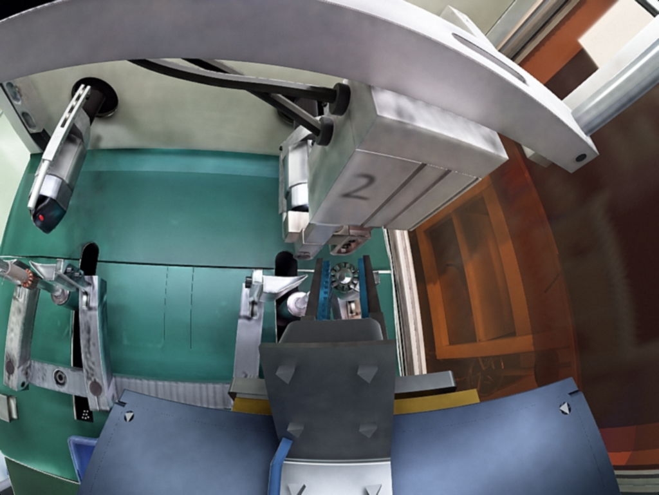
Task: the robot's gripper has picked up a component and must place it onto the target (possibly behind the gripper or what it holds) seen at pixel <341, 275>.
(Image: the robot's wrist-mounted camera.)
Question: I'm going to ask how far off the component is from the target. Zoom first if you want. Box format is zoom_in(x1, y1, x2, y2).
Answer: zoom_in(290, 230, 390, 330)
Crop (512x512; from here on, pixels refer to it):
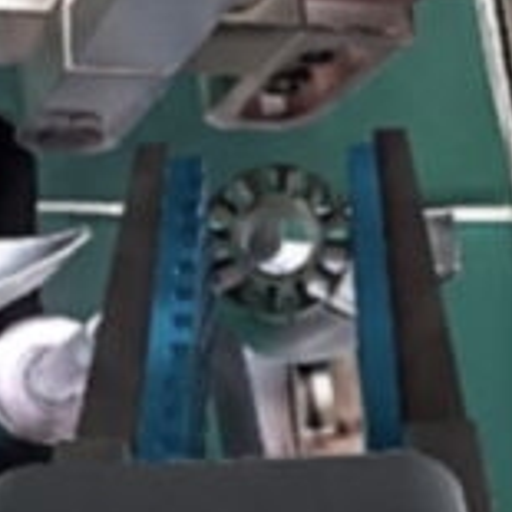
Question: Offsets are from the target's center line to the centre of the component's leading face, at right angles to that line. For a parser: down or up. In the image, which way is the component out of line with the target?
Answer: down
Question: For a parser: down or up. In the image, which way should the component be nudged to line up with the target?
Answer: up
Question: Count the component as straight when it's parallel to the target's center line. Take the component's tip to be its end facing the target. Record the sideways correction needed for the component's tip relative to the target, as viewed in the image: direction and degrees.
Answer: Left, 23°
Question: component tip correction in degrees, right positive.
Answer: -23
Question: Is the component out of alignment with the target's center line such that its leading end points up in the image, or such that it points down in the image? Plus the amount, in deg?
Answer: Up, 7°
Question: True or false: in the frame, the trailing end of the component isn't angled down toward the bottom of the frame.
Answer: False
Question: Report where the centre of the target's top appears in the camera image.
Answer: (261, 231)
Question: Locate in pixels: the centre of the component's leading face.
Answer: (279, 251)
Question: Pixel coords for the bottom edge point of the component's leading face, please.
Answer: (281, 323)
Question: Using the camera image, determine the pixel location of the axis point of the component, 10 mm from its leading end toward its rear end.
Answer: (277, 239)
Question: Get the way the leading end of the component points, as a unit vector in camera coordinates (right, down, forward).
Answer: [0.08, 0.25, 0.96]
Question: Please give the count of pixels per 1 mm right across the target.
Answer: 7.5
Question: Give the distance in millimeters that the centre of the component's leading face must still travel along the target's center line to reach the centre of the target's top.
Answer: 5.0 mm
